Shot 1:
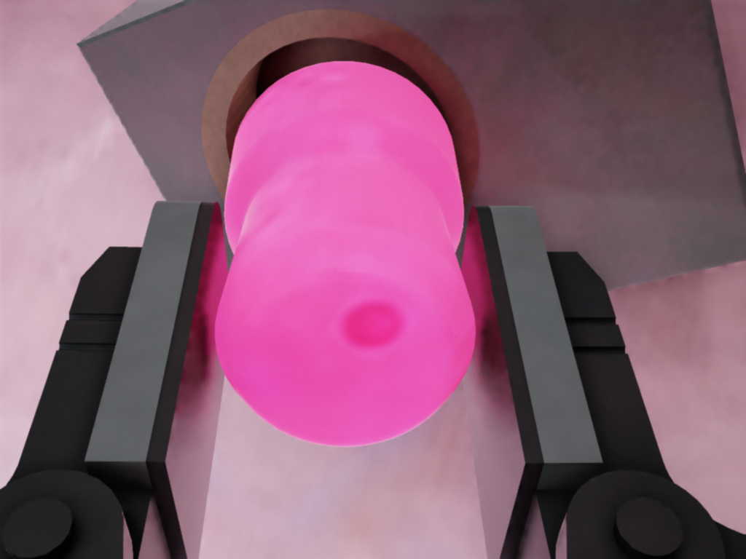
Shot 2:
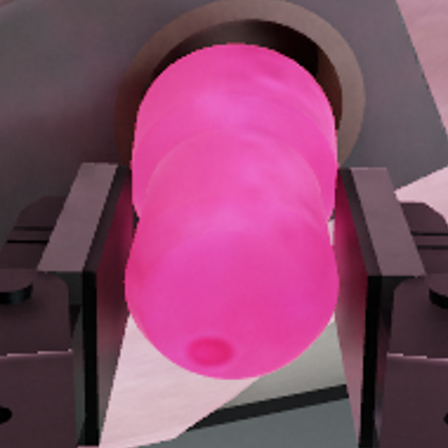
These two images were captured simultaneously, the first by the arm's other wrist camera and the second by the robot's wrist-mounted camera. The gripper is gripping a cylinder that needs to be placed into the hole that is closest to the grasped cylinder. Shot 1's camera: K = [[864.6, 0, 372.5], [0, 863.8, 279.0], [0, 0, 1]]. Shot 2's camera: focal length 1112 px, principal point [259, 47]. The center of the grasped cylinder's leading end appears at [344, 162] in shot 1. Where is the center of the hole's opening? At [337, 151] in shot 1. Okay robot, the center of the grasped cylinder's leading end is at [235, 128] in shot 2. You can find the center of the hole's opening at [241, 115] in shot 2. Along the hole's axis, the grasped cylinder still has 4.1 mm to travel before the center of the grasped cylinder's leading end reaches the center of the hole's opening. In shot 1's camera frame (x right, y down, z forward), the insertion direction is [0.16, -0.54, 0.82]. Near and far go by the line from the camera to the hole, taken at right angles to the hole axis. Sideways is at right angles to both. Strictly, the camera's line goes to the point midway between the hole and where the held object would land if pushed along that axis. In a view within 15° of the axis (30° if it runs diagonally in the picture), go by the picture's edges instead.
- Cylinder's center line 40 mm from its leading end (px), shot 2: [232, 271]
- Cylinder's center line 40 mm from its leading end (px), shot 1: [345, 320]
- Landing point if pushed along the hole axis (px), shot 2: [231, 117]
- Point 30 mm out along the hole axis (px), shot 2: [279, 210]
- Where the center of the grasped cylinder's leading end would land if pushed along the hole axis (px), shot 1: [349, 151]
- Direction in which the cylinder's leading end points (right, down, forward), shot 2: [-0.01, -0.42, 0.91]

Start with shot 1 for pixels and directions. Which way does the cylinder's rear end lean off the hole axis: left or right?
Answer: Right

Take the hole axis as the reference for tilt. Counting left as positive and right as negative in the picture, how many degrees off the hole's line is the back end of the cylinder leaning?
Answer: -10°

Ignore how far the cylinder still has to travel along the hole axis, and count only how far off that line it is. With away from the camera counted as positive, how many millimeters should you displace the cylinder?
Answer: 0.8 mm

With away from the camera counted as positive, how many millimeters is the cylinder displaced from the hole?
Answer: -0.8 mm

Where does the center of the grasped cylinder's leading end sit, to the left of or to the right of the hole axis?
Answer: Right

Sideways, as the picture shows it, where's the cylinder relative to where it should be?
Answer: Too far right
